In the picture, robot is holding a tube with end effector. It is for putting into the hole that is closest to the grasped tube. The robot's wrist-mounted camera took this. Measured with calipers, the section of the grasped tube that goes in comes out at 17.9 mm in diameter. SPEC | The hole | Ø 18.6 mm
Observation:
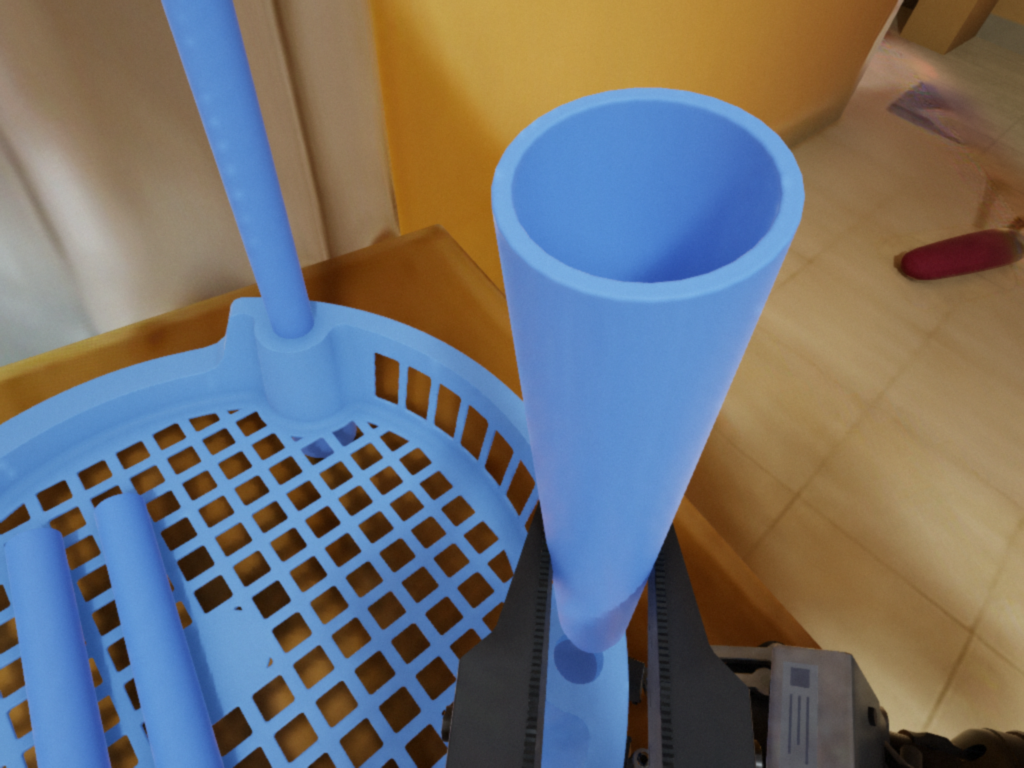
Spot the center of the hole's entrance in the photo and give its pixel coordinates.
[578, 656]
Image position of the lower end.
[592, 624]
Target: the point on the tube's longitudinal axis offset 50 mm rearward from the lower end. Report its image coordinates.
[595, 592]
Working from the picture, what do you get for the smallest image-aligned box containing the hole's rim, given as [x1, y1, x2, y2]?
[553, 630, 603, 683]
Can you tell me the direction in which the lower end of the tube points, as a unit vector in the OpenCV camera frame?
[0.10, 0.51, 0.85]
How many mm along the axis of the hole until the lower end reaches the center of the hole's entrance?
34 mm
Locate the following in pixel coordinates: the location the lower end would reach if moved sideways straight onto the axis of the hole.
[596, 631]
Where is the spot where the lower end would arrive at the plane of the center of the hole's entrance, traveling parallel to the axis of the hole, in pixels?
[575, 650]
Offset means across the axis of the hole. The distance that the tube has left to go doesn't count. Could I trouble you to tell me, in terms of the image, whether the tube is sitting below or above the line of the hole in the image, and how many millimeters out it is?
Above, 2 mm
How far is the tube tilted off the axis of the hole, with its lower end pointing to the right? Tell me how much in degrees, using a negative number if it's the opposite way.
10
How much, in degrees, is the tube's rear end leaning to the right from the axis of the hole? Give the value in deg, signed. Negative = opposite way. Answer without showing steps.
-10
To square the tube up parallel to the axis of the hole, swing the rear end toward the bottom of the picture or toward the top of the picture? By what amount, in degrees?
up, 7°
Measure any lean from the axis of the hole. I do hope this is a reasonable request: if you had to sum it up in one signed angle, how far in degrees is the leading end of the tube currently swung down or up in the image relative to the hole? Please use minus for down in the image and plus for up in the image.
+7°
